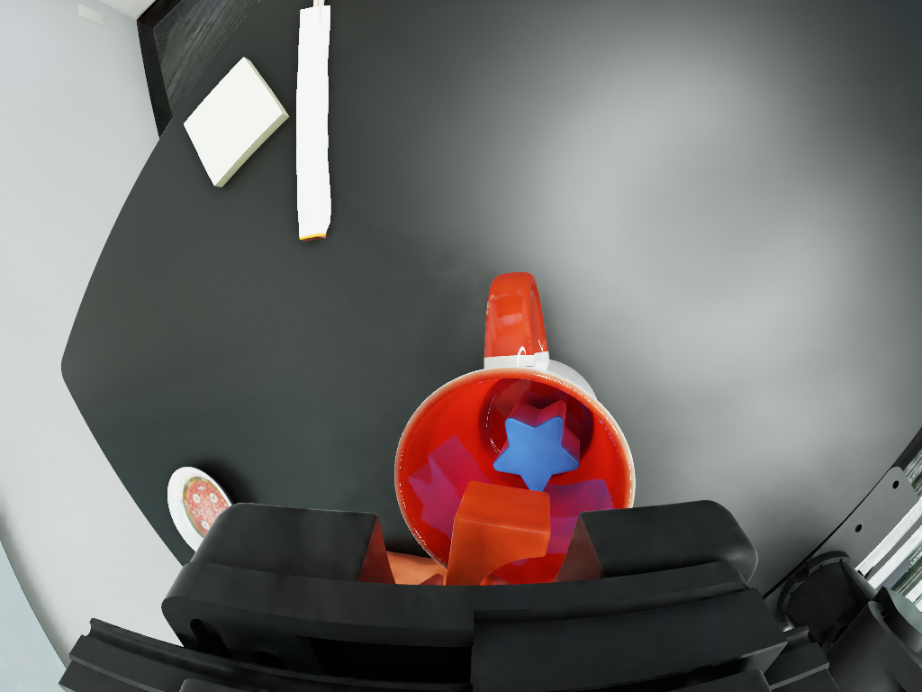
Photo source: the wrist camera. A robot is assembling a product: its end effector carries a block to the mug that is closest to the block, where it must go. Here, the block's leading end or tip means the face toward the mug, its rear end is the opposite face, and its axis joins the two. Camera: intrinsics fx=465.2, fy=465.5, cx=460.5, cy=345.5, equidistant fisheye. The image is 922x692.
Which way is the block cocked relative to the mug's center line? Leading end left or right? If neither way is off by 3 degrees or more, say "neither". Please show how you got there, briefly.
Leading end at [497, 555]
10 mm back along its center line: [494, 569]
If it were straight, that would be at [492, 568]
The difference has a component of 2.4 px right
At about 2.77 px/mm, that's 2.4 / 2.77 = 0.9 mm
Its rear end leans asin(0.9 / 10) = 5° that way, so its leading end points left
=> Left
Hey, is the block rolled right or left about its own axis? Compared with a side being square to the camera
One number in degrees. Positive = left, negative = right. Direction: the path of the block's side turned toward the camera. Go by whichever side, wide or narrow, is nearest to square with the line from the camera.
0
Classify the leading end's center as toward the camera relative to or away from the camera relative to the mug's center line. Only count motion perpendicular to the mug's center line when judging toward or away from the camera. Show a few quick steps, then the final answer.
Leading end at [497, 555], mug at [509, 491]
Gap along the axis ≈ 2.0 mm
Pushed straight in, it lands at [498, 553]
Its miss has a component of 62.1 px away from the camera
Scale that way ≈ 2.34 px/mm
Offset = 62.1 / 2.34 = 26.5 mm
=> Away
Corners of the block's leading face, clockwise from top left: [469, 479], [550, 491], [521, 619], [450, 607]
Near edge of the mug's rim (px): [547, 383]
